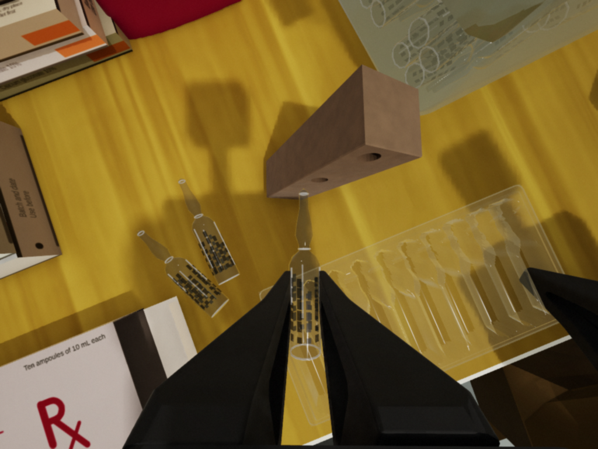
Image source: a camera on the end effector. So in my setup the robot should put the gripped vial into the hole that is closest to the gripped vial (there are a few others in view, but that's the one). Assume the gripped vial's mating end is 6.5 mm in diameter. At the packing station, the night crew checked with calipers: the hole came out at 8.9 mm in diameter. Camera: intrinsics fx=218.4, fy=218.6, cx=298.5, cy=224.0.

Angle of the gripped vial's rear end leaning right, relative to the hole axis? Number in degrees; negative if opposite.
-1
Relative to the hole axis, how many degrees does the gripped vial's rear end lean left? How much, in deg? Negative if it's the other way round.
+1
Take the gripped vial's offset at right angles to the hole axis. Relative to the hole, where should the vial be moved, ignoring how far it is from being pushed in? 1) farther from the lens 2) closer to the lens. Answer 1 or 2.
2
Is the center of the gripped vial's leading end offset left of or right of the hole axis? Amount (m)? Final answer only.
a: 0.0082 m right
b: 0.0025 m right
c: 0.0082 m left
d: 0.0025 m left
c
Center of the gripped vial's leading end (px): x=303, y=188
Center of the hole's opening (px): x=319, y=180
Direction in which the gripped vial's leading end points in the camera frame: [-0.01, -1.00, 0.07]
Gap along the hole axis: 0.0029 m
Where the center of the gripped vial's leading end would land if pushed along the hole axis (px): x=303, y=183
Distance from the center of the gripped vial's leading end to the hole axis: 0.0094 m
